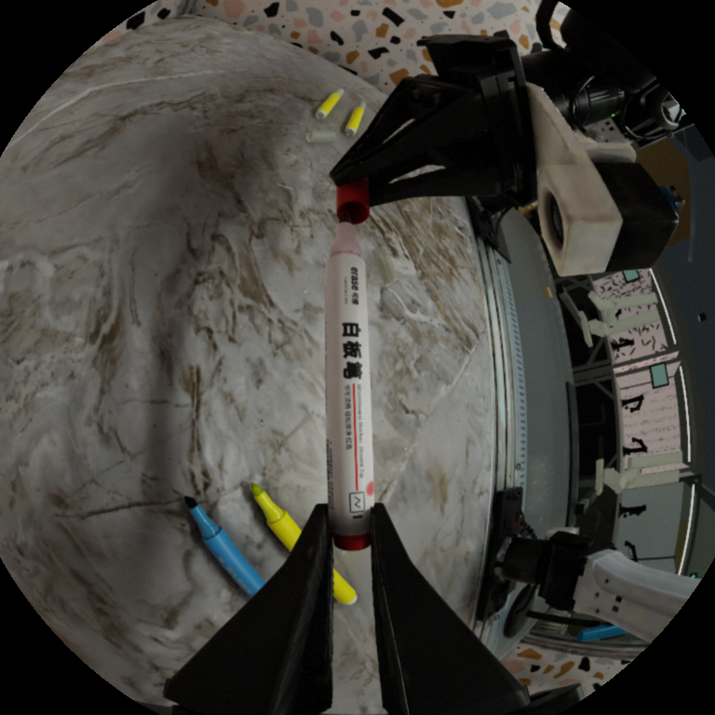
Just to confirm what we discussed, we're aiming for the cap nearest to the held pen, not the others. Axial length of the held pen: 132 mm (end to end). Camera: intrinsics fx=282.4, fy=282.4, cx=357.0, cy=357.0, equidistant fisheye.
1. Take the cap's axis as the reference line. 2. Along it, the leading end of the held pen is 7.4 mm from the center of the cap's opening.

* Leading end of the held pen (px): (344, 213)
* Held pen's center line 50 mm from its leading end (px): (346, 320)
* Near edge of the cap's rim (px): (352, 201)
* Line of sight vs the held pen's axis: 49 deg
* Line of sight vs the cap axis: 39 deg
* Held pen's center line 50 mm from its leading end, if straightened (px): (346, 308)
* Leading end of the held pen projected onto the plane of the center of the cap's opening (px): (344, 203)
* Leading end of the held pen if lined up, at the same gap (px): (353, 222)

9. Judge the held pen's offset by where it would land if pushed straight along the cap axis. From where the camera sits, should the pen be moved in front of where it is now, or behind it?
behind

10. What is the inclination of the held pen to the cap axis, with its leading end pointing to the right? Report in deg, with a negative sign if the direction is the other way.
0

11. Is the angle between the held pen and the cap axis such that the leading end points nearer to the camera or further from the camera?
Nearer

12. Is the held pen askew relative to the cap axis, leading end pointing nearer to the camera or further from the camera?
Nearer
